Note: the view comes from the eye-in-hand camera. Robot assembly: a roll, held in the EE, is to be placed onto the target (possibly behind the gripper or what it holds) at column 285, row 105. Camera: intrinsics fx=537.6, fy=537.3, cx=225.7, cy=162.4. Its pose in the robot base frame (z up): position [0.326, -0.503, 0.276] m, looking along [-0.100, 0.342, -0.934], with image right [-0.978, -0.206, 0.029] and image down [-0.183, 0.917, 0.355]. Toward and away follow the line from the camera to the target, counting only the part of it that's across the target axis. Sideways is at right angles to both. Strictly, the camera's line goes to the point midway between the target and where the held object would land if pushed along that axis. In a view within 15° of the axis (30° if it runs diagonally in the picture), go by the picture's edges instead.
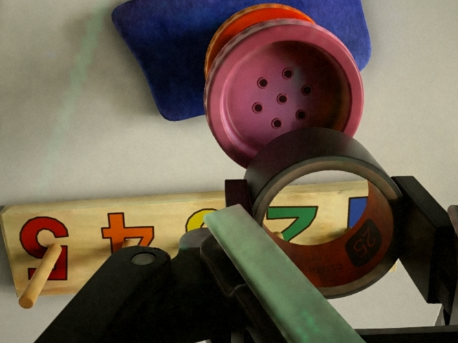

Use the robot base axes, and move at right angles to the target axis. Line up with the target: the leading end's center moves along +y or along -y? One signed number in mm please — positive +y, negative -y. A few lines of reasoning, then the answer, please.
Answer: Move right ≈ 4.4 mm, along [-0.79, -0.61, 0.00]
Move farther from the camera ≈ -30.3 mm, along [-0.61, 0.79, 0.00]
y: 4.4 × -0.61 + -30.3 × 0.79 = -26.6 mm
Answer: -26.6
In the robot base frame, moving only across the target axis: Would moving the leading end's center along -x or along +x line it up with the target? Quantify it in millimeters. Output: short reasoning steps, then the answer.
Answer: Move right ≈ 4.4 mm, along [-0.79, -0.61, 0.00]
Move farther from the camera ≈ -30.3 mm, along [-0.61, 0.79, 0.00]
x: 4.4 × -0.79 + -30.3 × -0.61 = 15.0 mm
Answer: +x, 15.0 mm
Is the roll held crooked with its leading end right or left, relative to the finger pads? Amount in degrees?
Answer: 0 degrees
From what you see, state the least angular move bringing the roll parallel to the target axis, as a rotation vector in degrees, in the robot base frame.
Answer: [0, 0, 0]
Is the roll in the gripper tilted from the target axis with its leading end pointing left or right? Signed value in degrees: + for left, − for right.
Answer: 0
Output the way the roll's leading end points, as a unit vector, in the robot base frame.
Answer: [0.00, 0.01, -1.00]
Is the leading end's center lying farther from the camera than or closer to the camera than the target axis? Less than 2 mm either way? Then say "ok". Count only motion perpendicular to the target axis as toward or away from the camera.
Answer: farther
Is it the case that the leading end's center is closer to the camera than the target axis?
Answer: no
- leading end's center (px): (311, 194)
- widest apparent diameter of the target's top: 161 px
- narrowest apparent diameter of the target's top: 150 px
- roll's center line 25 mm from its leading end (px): (327, 229)
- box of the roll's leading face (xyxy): [241, 126, 381, 255]
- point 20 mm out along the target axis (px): (295, 124)
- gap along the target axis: 2.6 mm
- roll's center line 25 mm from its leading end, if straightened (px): (327, 230)
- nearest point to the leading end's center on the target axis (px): (286, 107)
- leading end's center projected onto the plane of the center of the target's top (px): (310, 190)
